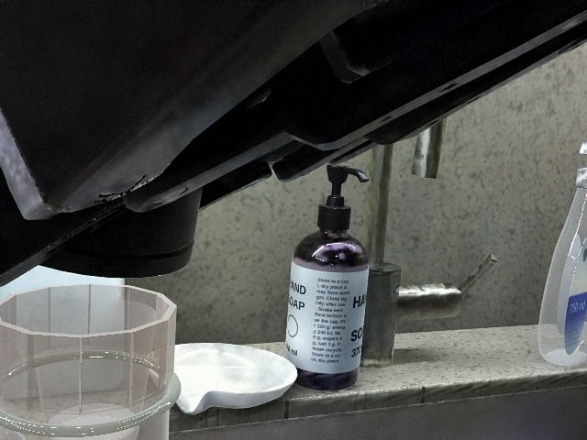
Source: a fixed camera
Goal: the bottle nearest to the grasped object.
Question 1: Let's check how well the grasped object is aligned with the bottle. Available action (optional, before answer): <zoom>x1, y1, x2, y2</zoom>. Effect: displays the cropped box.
<zoom>0, 100, 340, 440</zoom>
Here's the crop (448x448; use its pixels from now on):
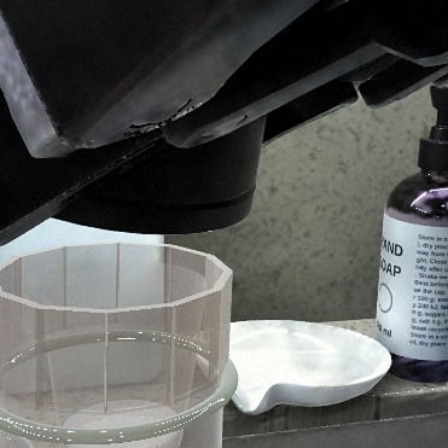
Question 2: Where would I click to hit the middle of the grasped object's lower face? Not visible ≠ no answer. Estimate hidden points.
[116, 180]
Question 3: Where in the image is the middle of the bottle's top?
[113, 272]
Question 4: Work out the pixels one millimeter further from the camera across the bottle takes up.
2.0
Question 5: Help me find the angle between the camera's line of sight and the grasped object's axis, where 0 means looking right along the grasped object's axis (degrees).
71
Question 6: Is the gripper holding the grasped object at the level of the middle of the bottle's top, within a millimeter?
no
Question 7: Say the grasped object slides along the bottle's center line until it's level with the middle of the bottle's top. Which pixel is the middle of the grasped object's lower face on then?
[114, 271]
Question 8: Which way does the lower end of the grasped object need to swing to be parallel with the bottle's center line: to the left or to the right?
right
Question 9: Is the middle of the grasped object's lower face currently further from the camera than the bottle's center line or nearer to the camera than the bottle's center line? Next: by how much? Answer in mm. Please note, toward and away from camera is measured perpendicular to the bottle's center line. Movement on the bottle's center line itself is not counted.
0.6 mm further
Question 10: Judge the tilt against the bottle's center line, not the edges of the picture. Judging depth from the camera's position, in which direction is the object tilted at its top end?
Toward the camera's position
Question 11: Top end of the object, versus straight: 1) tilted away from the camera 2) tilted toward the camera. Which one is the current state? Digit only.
2
